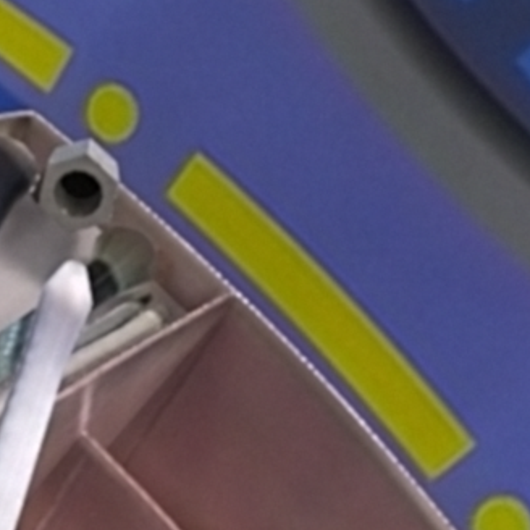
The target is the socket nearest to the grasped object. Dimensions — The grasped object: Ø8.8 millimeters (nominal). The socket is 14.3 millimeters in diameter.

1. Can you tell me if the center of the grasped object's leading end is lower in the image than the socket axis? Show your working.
Leading end at (74,269), socket at (78,193)
Gap along the axis ≈ 94.6 mm
Pushed straight in, it lands at (86,185)
Its miss has a component of 8.6 px toward the top of the picture
Scale that way ≈ 3.39 px/mm
Offset = 8.6 / 3.39 = 2.5 mm
Final answer: No

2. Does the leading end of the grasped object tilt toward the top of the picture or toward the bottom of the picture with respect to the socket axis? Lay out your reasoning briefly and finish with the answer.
Leading end at (74,269)
30 mm back along its center line: (30,400)
If it were straight, that would be at (66,325)
The difference has a component of 86.5 px toward the bottom of the picture
At about 6.5 px/mm, that's 86.5 / 6.5 = 13.3 mm
Its rear end leans asin(13.3 / 30) = 26° that way, so its leading end points toward the top of the picture
Final answer: Up

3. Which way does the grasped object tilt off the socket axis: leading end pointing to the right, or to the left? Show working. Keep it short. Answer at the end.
Leading end at (74,269)
30 mm back along its center line: (30,400)
If it were straight, that would be at (66,325)
The difference has a component of 32.7 px to the left
At about 7.03 px/mm, that's 32.7 / 7.03 = 4.7 mm
Its rear end leans asin(4.7 / 30) = 9° that way, so its leading end points to the right
Final answer: Right

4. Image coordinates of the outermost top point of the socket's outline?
(79,169)

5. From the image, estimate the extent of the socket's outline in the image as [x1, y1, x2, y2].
[53, 169, 102, 217]

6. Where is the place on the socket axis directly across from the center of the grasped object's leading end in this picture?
(60,282)
